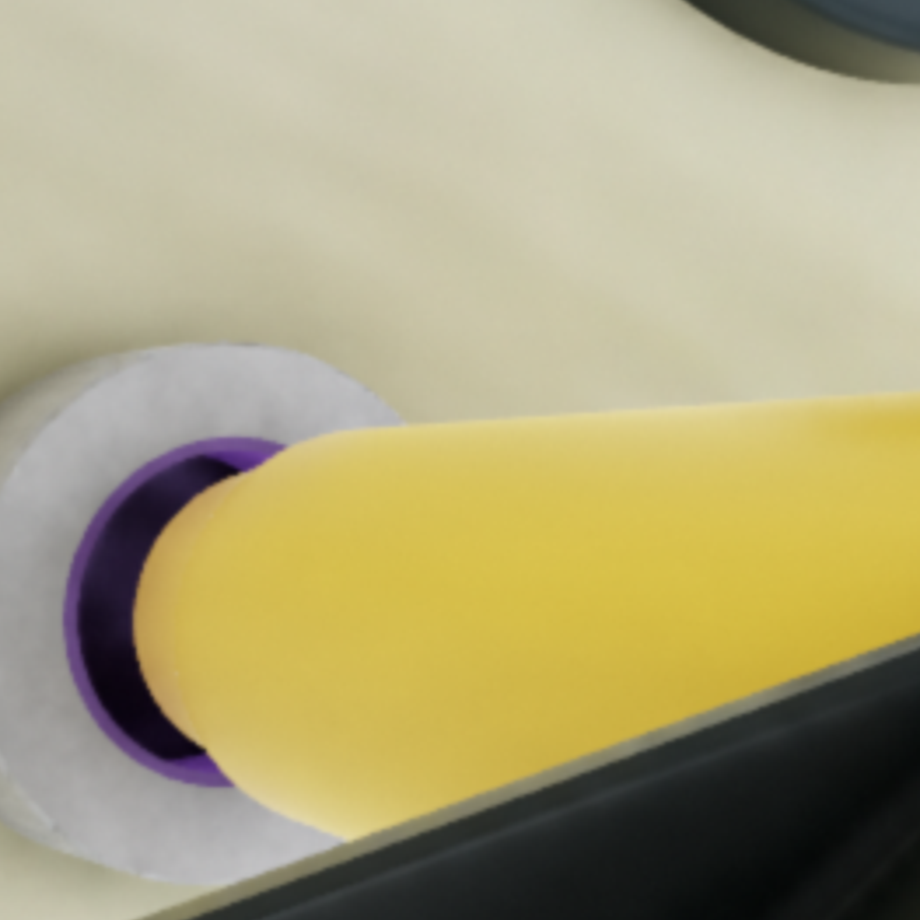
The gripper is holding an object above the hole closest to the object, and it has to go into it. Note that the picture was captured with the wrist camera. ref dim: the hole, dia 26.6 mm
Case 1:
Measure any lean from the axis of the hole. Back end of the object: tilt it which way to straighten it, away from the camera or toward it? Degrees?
Away from the camera, 3°

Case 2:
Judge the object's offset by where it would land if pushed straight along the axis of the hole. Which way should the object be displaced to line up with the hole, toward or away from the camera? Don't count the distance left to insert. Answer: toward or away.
toward

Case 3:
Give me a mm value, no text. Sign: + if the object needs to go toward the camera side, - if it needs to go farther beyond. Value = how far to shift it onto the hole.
2

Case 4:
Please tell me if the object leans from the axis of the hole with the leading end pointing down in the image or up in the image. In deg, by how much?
Up, 1°

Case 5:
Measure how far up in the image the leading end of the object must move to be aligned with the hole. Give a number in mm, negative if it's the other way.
0

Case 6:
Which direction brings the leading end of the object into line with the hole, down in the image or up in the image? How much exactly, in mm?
0 mm
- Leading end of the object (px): [275, 614]
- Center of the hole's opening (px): [234, 610]
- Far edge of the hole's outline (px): [379, 623]
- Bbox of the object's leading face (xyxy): [130, 467, 412, 763]
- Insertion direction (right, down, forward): [-0.58, 0.06, 0.81]
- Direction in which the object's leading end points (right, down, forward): [-0.54, 0.05, 0.84]
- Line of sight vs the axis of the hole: 23°
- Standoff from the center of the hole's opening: 4 mm
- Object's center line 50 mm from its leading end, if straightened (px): [586, 641]
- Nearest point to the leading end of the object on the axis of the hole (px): [251, 612]
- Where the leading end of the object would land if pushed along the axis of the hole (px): [258, 613]
